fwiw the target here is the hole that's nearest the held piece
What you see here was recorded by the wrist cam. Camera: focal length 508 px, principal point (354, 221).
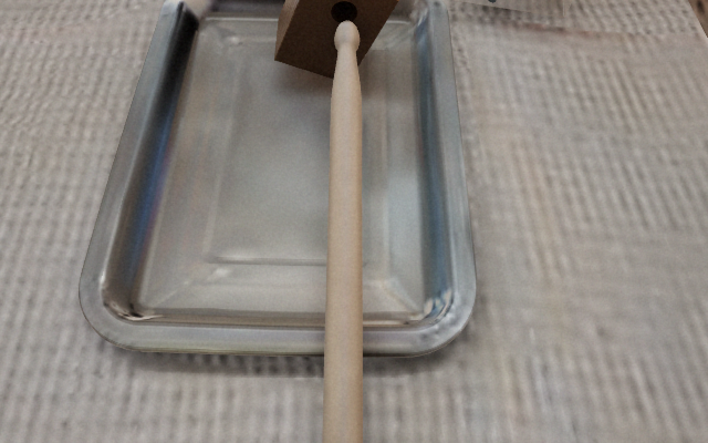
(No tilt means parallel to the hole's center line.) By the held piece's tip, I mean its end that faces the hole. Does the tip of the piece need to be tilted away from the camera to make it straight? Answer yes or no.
yes
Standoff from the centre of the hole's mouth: 8.5 mm

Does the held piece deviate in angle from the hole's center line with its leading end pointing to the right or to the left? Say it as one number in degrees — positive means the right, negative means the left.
0
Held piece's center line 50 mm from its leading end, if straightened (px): (346, 94)
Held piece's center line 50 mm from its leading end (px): (346, 100)
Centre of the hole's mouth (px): (344, 12)
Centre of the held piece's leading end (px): (347, 23)
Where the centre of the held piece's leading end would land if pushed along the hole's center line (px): (347, 13)
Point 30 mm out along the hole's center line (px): (343, 52)
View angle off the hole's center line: 39 deg
